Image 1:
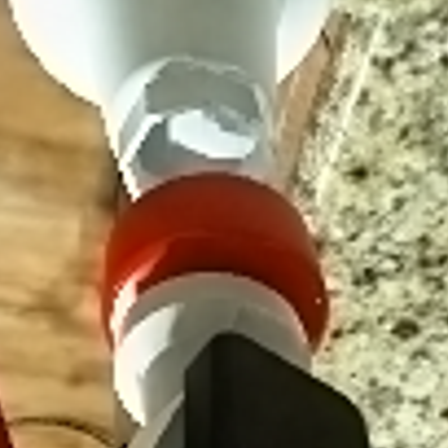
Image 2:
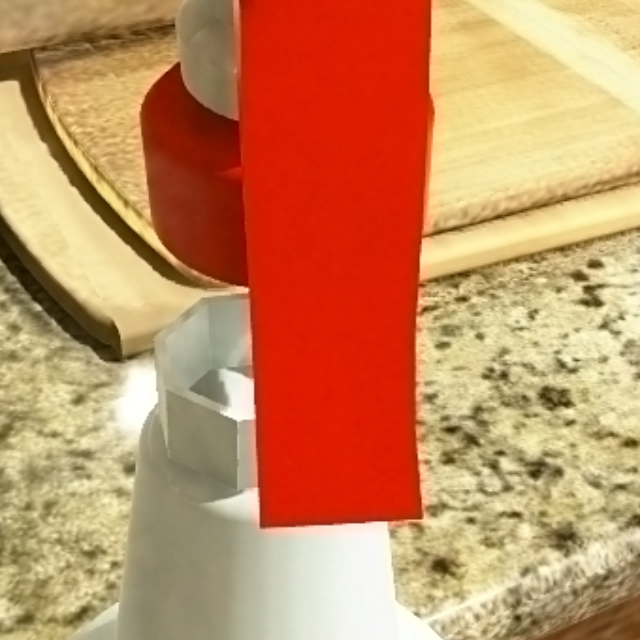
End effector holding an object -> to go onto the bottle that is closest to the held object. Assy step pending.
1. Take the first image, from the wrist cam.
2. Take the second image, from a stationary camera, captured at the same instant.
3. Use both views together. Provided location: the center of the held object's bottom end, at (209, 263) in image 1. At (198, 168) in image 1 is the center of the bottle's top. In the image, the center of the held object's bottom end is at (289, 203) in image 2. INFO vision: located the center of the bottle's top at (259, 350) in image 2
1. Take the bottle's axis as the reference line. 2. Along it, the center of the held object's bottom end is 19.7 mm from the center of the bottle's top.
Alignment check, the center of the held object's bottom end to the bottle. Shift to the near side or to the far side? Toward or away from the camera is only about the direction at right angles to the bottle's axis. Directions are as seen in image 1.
Near side
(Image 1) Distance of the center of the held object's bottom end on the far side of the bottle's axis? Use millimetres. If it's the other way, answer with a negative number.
5
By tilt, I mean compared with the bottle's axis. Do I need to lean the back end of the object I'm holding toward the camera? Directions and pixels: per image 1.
No.
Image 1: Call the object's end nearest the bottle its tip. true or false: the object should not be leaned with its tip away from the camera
true
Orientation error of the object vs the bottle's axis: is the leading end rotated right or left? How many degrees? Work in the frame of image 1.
1° right
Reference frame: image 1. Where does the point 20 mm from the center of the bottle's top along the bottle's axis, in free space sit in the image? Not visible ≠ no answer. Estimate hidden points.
(208, 241)
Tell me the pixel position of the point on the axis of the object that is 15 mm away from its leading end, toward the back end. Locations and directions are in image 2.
(286, 92)
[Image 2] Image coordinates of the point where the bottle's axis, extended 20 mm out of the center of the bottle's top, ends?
(260, 215)
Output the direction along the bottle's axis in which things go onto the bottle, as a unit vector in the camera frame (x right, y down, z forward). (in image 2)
[-0.03, 0.78, 0.63]
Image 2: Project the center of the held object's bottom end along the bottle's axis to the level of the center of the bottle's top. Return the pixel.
(286, 335)
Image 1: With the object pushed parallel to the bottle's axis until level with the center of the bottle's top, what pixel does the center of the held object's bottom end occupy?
(199, 190)
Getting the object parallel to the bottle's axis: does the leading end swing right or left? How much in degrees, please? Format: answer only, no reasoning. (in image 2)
2° left
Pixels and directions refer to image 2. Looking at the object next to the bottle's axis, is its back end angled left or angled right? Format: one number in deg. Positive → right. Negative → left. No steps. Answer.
-2
